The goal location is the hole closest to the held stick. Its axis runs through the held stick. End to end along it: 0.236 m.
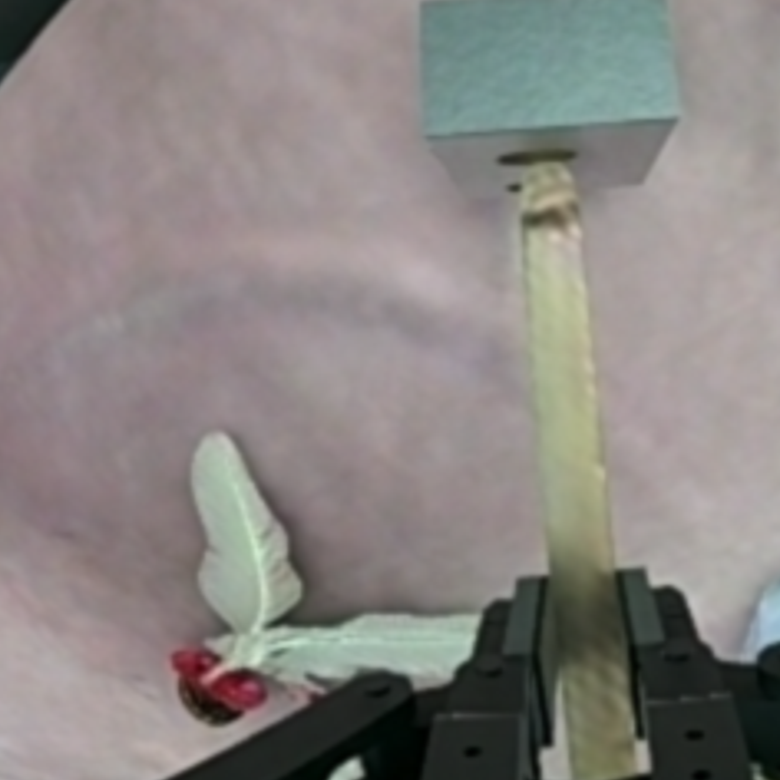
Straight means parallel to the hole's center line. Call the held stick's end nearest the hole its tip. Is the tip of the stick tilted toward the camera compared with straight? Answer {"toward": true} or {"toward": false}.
{"toward": false}
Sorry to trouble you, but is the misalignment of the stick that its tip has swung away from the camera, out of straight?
Yes
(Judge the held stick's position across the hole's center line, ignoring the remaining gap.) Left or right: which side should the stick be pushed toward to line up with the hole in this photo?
left
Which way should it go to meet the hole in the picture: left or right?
Left
